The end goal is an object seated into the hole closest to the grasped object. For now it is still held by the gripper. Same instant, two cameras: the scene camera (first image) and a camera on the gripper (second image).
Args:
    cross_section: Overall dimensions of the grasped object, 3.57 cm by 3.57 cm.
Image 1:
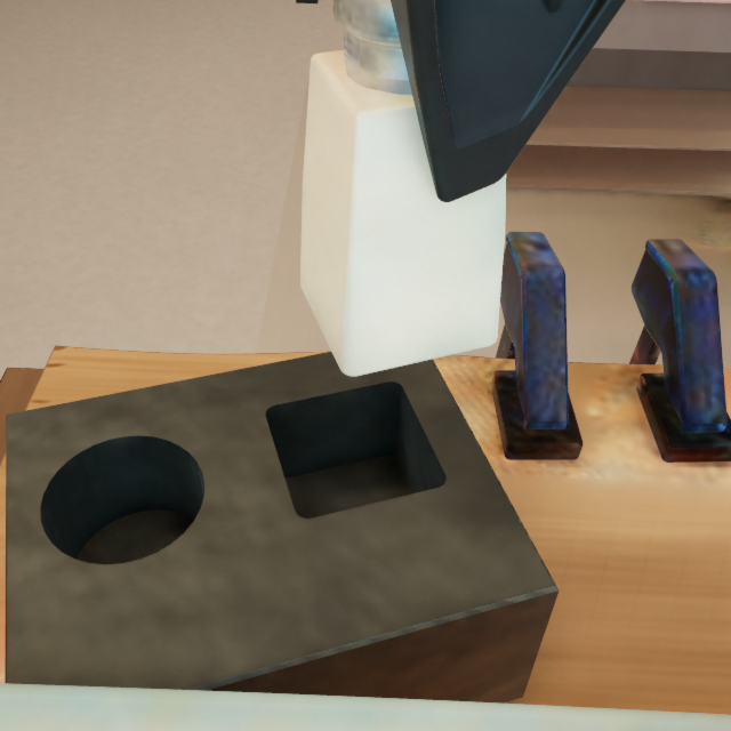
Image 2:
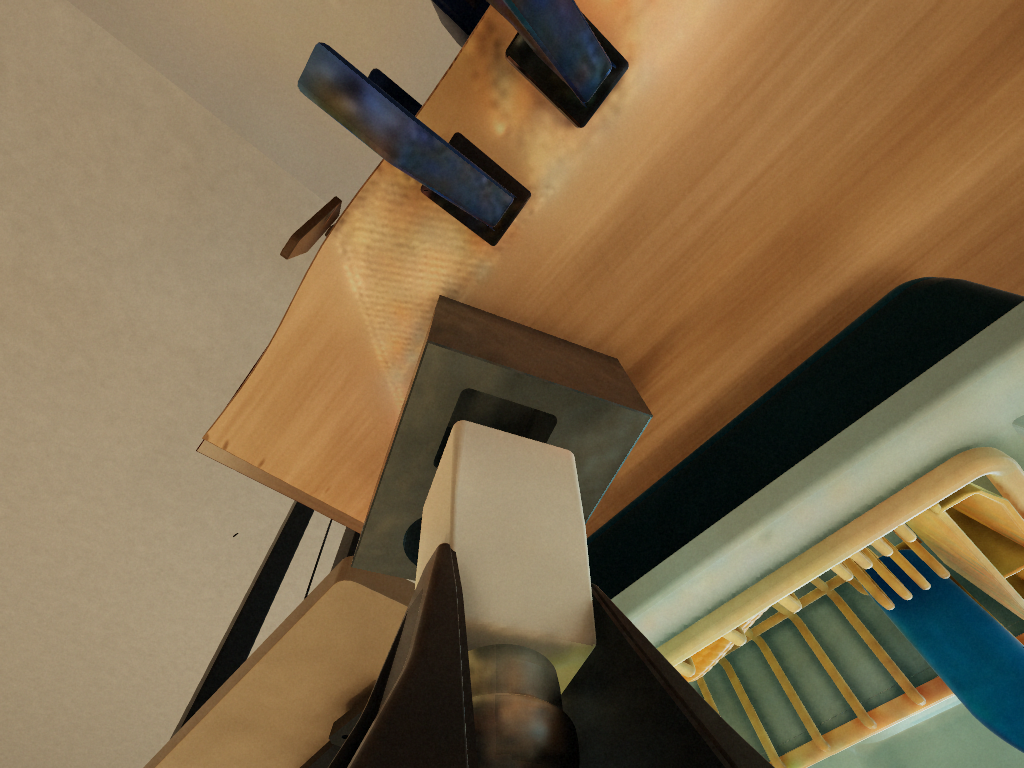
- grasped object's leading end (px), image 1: (395, 313)
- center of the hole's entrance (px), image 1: (352, 444)
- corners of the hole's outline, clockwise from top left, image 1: (263, 407), (399, 379), (450, 484), (298, 521)
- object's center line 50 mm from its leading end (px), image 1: (404, 101)
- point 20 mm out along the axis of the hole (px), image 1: (353, 387)
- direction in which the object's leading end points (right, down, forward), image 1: [-0.01, 0.74, 0.67]
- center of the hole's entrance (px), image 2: (494, 442)
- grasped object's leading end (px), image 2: (496, 481)
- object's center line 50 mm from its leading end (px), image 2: (498, 648)
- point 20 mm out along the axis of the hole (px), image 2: (495, 476)
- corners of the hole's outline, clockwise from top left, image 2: (463, 386), (560, 416), (521, 491), (431, 467)
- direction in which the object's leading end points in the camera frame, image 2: [-0.04, -0.46, 0.89]
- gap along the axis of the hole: 37 mm
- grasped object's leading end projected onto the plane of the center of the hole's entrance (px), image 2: (493, 415)
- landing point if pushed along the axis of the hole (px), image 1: (388, 423)
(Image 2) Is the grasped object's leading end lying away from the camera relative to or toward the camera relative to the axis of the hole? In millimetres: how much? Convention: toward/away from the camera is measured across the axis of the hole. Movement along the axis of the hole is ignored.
toward, 12 mm
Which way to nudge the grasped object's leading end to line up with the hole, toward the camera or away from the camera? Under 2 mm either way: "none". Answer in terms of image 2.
away
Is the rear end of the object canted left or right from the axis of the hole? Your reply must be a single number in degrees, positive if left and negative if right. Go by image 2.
1
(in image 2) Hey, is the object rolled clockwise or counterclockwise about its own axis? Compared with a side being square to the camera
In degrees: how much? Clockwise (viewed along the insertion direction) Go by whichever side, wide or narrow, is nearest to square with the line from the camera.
clockwise, 20°
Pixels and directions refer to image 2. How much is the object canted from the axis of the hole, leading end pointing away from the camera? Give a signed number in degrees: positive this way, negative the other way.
0
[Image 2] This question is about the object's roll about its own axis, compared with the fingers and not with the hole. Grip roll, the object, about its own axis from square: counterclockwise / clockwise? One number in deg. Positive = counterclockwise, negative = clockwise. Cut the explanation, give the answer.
2
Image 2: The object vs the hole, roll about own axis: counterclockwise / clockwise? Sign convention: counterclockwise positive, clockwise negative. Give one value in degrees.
2
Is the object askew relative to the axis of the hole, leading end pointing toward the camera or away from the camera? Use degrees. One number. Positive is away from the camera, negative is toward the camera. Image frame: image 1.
-1
